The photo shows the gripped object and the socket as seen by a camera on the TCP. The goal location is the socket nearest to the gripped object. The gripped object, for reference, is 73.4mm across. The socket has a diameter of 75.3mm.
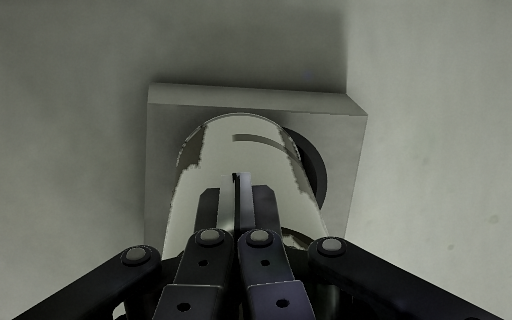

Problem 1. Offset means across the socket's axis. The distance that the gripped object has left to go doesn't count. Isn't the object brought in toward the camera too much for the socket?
Yes

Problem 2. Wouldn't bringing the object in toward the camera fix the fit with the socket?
No

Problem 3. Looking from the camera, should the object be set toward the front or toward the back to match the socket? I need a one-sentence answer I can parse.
It should be set toward the back.

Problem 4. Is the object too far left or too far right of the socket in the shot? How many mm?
Left, 8.6 mm

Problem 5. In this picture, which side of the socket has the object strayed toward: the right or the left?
It has strayed toward the left.

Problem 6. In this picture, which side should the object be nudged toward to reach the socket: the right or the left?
It should be nudged toward the right.

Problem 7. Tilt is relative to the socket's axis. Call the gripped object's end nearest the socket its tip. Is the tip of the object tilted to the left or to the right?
The tip is tilted to the right.

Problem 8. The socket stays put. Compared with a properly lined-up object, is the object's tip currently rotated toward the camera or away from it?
The tip is rotated 2° away from the camera.

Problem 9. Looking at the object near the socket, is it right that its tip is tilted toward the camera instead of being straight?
No
